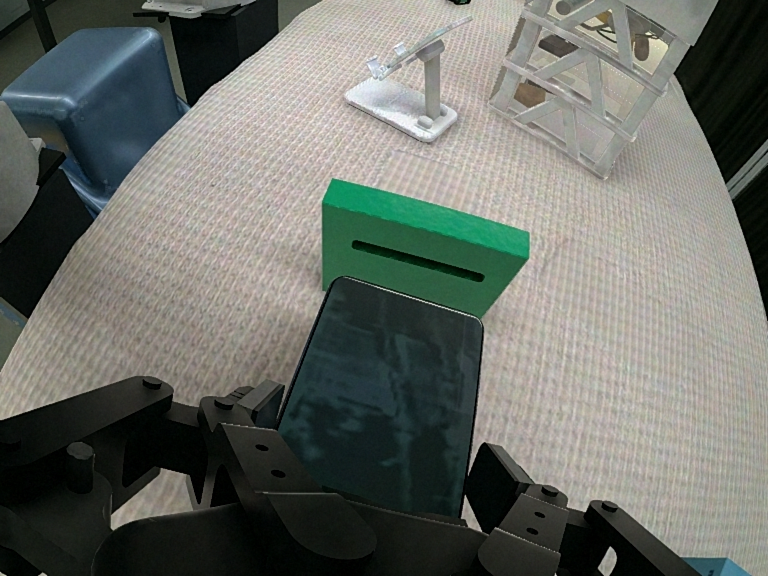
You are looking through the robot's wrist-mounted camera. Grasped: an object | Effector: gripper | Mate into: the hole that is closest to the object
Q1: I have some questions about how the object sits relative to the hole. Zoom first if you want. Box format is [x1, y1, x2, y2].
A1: [240, 140, 640, 540]
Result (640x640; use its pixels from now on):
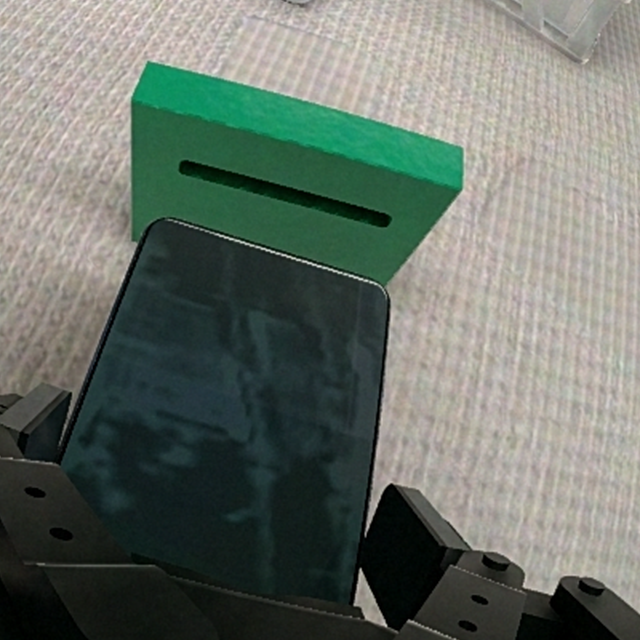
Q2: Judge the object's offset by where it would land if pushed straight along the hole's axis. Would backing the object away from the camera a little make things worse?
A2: No
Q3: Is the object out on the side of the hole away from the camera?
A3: No
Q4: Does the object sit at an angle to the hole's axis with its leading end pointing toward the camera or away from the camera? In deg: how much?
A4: away, 9°
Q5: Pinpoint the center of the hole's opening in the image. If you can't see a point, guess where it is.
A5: [285, 194]
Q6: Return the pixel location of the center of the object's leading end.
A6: [273, 252]
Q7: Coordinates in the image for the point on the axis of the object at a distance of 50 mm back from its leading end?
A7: [236, 405]
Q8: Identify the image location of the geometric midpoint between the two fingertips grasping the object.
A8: [220, 479]
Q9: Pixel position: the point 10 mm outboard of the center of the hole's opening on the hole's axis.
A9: [280, 218]
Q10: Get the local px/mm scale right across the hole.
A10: 2.9
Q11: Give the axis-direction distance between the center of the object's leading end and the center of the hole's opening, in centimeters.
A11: 3.30 cm
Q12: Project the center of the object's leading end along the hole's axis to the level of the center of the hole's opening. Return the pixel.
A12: [292, 164]
